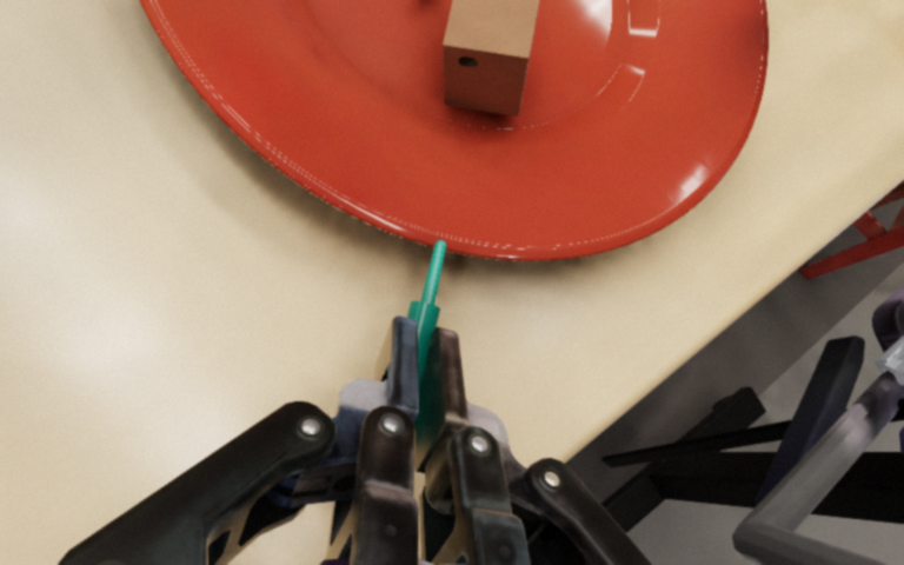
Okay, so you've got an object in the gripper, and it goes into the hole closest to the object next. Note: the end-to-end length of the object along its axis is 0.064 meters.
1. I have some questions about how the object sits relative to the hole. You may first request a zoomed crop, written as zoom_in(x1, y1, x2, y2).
zoom_in(230, 0, 640, 410)
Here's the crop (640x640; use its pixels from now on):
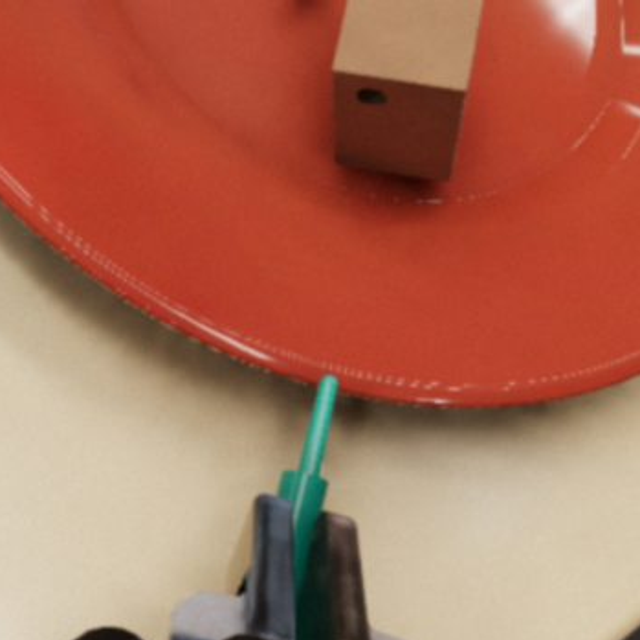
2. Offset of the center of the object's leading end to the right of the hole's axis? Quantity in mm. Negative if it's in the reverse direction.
3.7
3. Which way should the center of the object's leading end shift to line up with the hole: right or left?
left
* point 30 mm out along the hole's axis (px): (346, 215)
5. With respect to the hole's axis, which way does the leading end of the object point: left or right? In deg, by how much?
right, 1.1°
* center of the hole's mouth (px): (371, 96)
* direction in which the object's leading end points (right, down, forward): [0.21, -0.94, 0.26]
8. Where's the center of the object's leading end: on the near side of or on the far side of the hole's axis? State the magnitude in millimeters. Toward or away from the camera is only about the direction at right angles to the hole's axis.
far side, 3.8 mm
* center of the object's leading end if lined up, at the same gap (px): (314, 365)
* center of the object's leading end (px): (330, 376)
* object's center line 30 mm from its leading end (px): (298, 518)
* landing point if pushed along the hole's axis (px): (385, 110)
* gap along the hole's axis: 64.5 mm
